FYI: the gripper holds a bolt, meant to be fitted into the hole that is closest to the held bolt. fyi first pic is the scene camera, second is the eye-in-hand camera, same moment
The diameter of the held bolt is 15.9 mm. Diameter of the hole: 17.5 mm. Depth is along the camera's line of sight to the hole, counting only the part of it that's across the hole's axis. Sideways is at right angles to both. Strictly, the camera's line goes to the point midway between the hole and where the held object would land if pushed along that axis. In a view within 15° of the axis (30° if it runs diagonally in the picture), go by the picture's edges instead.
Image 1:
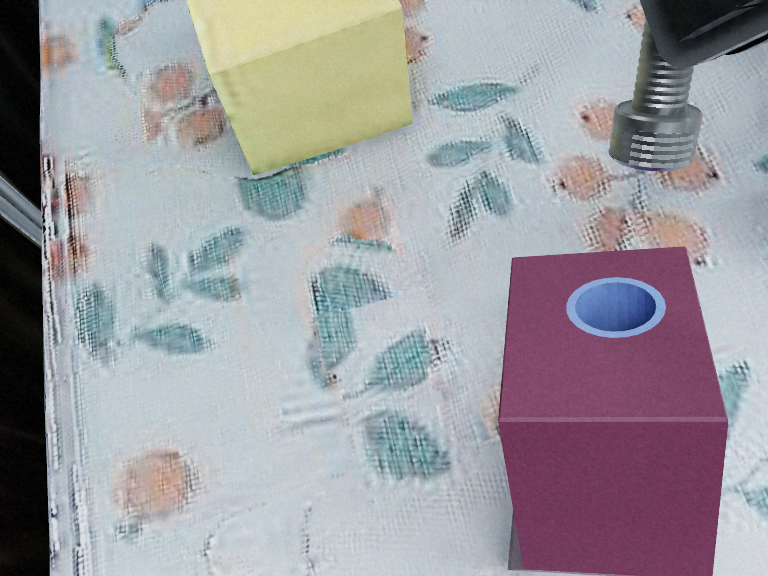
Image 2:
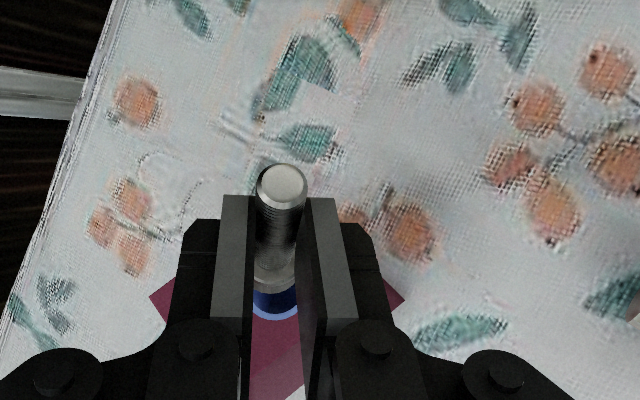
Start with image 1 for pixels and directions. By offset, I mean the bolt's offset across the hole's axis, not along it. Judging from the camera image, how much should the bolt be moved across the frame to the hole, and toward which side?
7 mm toward the left

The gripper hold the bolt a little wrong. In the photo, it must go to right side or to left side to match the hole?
Left side

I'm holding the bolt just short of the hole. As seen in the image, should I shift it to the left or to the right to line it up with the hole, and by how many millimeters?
To the left, 7 mm

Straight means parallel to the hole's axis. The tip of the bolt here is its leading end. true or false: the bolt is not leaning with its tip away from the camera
true

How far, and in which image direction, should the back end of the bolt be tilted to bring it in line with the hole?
9° to the left
